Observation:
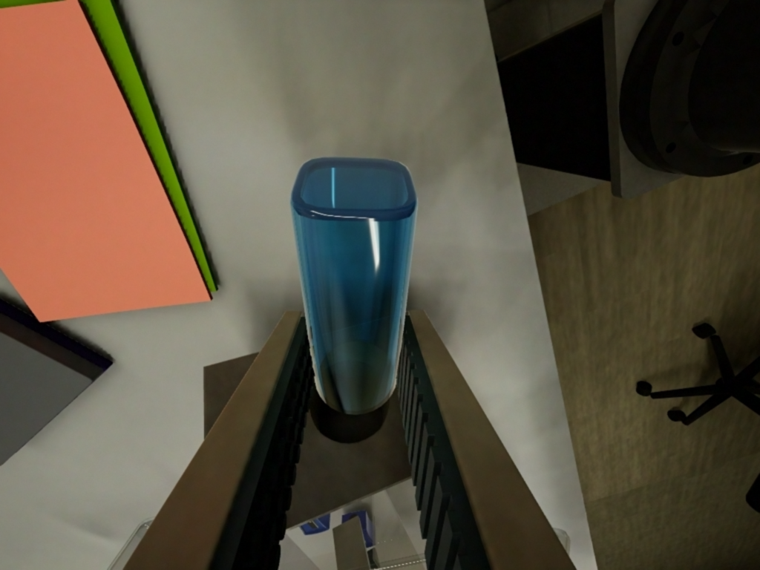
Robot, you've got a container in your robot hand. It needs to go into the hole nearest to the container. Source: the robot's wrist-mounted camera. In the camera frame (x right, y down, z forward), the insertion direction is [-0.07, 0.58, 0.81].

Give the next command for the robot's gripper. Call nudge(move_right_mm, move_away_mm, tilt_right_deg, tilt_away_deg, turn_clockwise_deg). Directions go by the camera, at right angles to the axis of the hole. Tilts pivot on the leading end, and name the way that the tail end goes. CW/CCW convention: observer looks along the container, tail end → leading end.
nudge(-2.2, -2.8, 0, -9, 0)
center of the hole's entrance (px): [349, 398]
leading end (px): [356, 373]
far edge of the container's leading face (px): [355, 338]
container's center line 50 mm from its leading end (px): [355, 244]
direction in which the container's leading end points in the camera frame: [-0.05, 0.71, 0.71]
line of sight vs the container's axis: 28 deg
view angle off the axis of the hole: 15 deg
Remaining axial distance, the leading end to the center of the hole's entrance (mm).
Hard to tell from nearly end-on: about 12 to 25 mm. A side view would help.
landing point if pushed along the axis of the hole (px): [356, 390]
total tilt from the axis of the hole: 9 deg
